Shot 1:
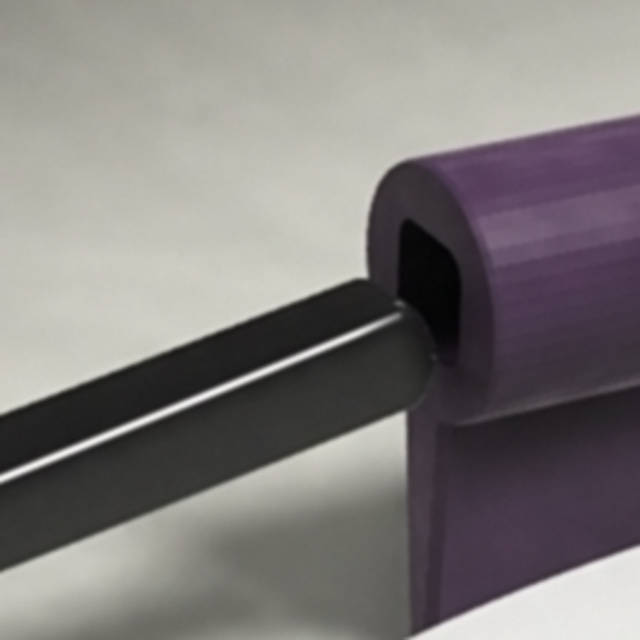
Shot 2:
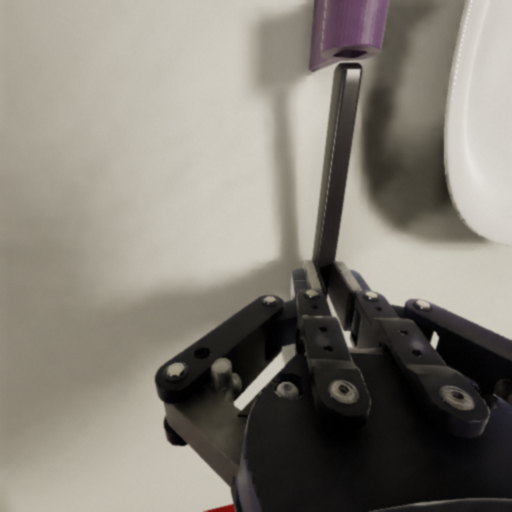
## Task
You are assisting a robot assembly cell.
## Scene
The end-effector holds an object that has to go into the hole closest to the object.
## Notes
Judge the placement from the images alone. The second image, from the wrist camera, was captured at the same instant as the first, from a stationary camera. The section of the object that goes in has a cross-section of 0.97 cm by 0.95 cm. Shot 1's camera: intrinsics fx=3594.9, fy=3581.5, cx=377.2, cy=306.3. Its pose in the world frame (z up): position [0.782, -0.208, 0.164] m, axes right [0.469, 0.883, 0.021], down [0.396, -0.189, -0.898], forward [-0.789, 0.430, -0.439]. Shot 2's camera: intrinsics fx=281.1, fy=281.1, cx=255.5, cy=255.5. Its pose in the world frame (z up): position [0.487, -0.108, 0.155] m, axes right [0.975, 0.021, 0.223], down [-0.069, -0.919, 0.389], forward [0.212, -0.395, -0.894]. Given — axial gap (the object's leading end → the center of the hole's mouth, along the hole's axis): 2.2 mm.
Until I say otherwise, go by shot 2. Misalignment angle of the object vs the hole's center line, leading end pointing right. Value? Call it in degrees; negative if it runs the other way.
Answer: 1
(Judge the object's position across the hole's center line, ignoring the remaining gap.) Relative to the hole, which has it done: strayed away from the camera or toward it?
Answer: away
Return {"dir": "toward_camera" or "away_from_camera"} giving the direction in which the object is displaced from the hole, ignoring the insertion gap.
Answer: {"dir": "away_from_camera"}
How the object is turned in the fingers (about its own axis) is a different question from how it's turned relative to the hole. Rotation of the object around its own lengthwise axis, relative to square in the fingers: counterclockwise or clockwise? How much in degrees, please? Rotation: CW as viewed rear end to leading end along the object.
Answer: clockwise, 15°
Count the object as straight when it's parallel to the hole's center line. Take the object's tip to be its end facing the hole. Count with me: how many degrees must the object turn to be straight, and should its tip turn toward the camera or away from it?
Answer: 8 degrees, away from the camera.
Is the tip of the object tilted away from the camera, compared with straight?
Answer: No
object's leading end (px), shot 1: x=412, y=331
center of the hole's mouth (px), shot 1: x=428, y=293
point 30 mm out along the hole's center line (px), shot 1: x=91, y=365
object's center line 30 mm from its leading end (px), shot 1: x=87, y=458
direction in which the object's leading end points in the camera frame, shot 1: [0.85, -0.33, 0.41]
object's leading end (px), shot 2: x=349, y=62
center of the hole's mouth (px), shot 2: x=349, y=54
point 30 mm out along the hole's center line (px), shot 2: x=339, y=138
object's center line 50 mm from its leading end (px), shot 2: x=332, y=185
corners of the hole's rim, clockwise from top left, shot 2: x=330, y=56, x=344, y=49, x=370, y=51, x=354, y=58
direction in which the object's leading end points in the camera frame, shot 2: [-0.01, -0.85, -0.52]
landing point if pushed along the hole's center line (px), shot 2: x=350, y=55
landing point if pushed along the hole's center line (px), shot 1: x=436, y=326
